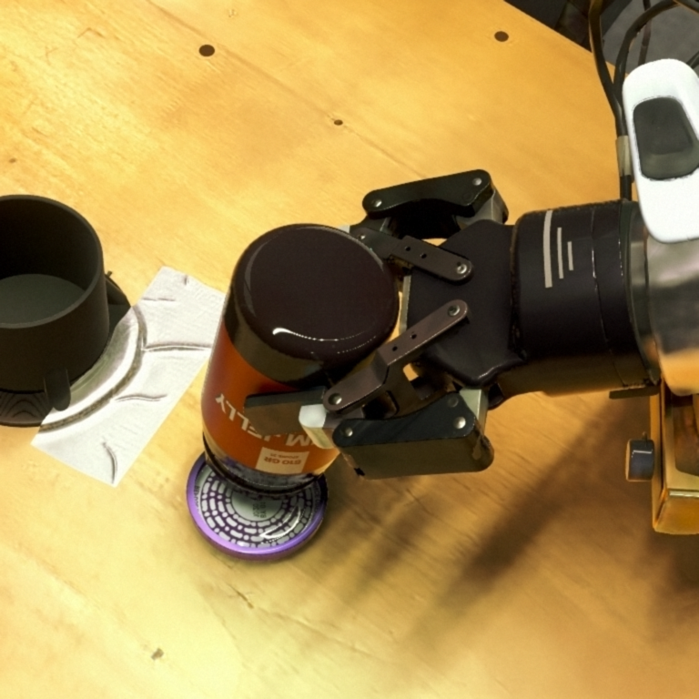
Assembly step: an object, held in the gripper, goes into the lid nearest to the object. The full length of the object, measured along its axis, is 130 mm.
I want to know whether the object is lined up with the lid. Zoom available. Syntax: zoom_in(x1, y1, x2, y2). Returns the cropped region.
zoom_in(110, 280, 490, 660)
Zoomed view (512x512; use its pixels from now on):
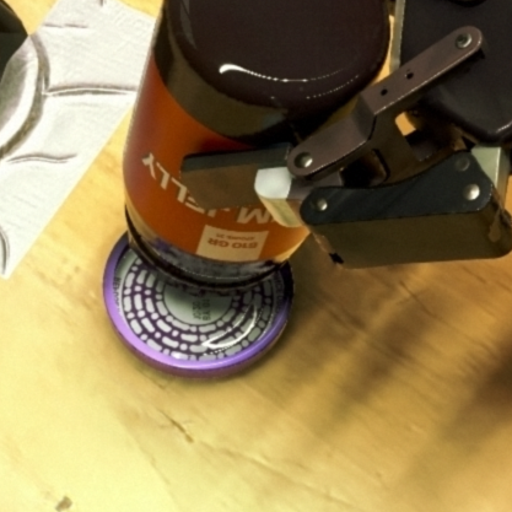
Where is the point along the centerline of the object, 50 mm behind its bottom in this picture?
(234, 147)
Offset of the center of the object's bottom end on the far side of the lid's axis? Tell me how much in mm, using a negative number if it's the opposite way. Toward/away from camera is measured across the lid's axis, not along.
+20.6
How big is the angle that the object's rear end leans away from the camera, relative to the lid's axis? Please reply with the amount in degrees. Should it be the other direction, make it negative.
+2
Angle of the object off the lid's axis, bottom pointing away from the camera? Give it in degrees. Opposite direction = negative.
-2
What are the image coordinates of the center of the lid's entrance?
(198, 284)
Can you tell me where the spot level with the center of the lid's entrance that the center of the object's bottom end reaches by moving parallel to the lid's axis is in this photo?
(208, 233)
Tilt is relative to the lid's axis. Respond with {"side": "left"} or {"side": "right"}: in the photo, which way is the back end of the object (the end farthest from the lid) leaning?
{"side": "right"}
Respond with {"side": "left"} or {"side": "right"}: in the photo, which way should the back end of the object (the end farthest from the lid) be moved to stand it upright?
{"side": "left"}
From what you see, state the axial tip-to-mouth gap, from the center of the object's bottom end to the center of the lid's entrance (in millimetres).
6.0 mm
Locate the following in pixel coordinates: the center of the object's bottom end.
(208, 225)
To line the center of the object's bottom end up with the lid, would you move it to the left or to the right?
Left
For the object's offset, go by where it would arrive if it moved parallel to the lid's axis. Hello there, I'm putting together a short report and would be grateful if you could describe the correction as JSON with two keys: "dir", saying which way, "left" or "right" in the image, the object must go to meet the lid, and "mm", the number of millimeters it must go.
{"dir": "left", "mm": 2.2}
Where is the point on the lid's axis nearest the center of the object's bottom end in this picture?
(199, 276)
